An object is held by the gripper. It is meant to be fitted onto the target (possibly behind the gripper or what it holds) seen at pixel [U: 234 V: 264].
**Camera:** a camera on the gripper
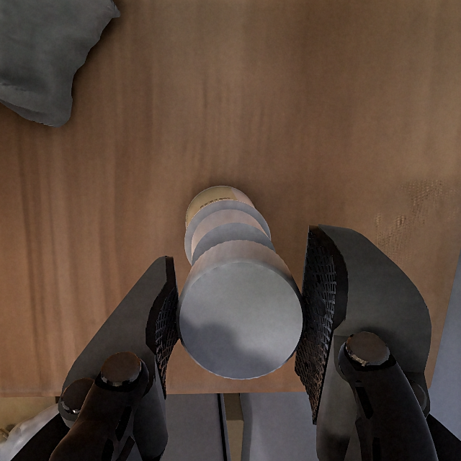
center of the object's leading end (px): (239, 293)
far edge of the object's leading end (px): (253, 342)
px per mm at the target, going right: 2.7
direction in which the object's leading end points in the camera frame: [0.01, -0.18, 0.98]
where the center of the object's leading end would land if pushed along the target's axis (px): (234, 274)
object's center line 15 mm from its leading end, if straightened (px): (245, 314)

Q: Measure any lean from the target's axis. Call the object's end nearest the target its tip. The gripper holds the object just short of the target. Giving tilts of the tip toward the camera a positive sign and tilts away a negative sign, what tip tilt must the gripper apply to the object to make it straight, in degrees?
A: +7°

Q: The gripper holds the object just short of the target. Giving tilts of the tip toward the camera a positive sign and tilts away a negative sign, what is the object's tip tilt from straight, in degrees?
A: -7°

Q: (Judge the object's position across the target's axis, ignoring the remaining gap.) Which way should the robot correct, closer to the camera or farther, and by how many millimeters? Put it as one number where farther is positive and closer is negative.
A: -3.8 mm

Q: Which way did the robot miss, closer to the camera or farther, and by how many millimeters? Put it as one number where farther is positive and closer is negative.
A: +3.8 mm
